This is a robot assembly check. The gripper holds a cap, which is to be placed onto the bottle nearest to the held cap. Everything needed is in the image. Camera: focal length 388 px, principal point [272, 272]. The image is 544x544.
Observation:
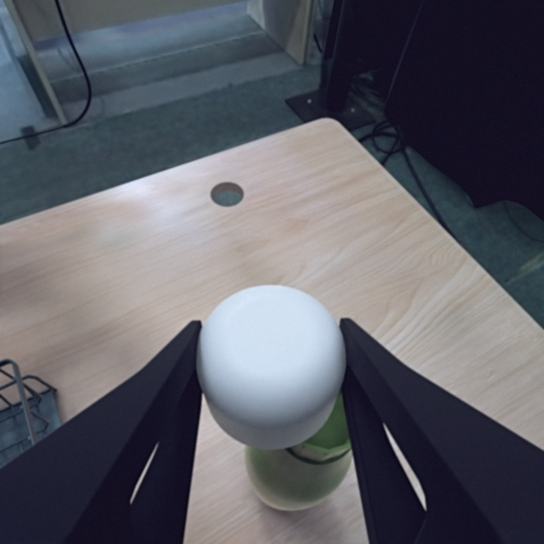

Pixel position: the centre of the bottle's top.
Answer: [324, 402]
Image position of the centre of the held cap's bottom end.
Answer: [270, 379]
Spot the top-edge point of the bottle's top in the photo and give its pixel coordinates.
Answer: [321, 358]
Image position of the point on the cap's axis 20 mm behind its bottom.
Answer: [271, 350]
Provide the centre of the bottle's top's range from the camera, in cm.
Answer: 16.8 cm
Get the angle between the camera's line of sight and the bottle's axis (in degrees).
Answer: 17
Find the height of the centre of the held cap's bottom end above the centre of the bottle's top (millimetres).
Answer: 34.8
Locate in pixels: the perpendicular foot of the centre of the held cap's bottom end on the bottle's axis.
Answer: [342, 377]
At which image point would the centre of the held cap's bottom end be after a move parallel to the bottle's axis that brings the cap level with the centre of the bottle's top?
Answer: [266, 405]
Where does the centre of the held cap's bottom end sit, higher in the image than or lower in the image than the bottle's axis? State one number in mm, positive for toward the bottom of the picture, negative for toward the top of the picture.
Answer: 1.2
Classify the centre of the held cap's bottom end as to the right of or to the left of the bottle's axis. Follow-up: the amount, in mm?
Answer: 23.9 mm left
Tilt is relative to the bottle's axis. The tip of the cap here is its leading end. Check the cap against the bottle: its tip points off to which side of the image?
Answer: Right
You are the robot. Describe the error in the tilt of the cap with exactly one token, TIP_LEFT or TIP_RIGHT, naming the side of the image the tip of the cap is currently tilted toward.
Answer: TIP_RIGHT
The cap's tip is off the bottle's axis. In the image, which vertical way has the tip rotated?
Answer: Down
